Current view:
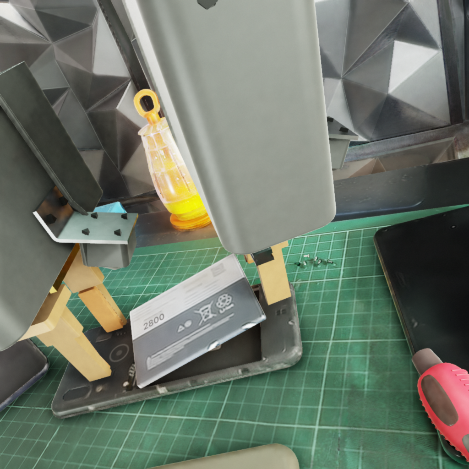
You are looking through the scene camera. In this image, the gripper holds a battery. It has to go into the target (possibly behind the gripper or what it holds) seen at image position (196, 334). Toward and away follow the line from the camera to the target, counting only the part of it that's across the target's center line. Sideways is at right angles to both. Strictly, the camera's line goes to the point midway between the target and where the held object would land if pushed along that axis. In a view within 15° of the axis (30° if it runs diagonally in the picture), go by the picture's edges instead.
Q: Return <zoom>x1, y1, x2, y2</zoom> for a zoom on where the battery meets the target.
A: <zoom>70, 170, 340, 440</zoom>
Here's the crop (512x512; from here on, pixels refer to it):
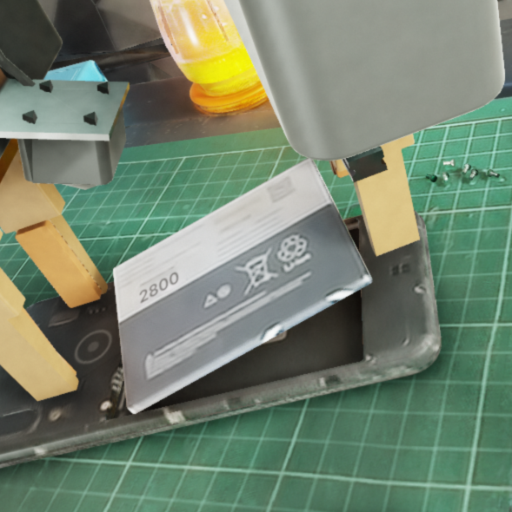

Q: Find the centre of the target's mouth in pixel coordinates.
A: [239, 312]

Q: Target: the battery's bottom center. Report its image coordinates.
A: [233, 278]

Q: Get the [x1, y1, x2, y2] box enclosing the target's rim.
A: [103, 217, 364, 421]

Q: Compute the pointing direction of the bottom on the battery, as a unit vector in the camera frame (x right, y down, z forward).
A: [0.43, 0.69, 0.58]

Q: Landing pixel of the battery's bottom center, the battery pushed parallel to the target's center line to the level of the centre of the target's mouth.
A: [253, 314]

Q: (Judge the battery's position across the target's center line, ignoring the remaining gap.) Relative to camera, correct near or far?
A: Far

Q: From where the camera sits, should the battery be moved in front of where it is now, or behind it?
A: behind

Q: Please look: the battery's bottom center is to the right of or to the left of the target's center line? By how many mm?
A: 3.5 mm right

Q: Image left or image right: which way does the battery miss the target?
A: Image right

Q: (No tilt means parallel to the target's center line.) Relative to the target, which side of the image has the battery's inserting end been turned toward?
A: Right

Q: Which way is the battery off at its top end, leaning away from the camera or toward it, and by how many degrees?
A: Toward the camera, 4°

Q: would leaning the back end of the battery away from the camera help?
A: yes

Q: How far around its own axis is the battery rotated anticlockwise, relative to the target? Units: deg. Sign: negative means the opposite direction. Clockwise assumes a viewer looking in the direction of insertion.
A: 14

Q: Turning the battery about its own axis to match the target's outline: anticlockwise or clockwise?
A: clockwise

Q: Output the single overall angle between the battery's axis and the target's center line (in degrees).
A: 9
